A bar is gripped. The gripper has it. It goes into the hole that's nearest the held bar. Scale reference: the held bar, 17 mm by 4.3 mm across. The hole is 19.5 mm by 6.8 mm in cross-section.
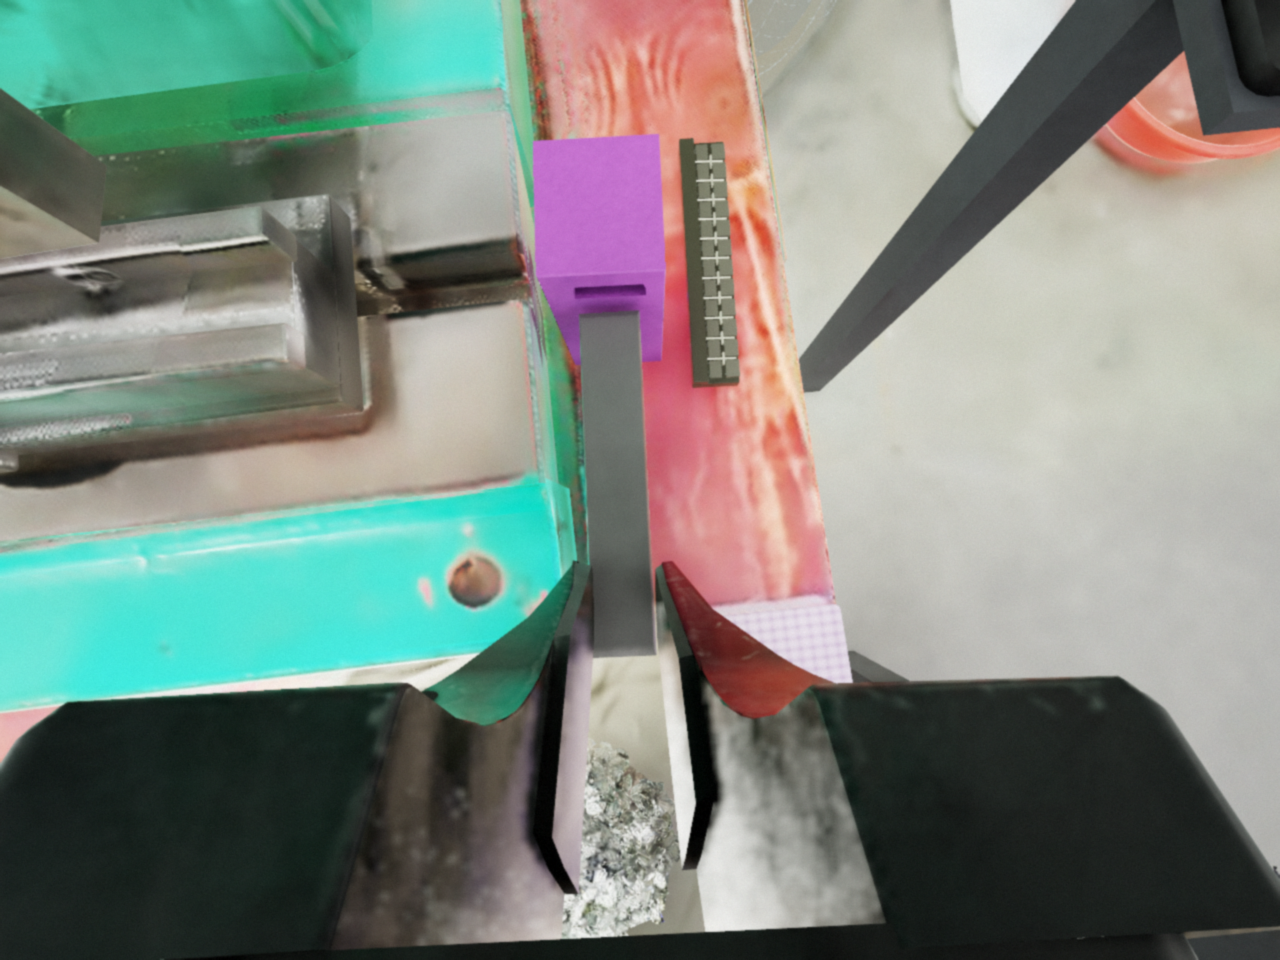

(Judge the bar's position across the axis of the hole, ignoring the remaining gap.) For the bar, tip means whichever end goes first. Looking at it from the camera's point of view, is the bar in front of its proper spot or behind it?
behind
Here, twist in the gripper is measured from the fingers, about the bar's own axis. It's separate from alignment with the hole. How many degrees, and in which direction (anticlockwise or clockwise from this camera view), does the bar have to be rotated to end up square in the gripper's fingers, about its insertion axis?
4.1°, clockwise
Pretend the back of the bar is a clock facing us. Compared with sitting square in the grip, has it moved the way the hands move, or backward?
It has moved backward, 4.1°.
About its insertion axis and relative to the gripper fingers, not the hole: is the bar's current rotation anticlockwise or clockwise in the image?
anticlockwise
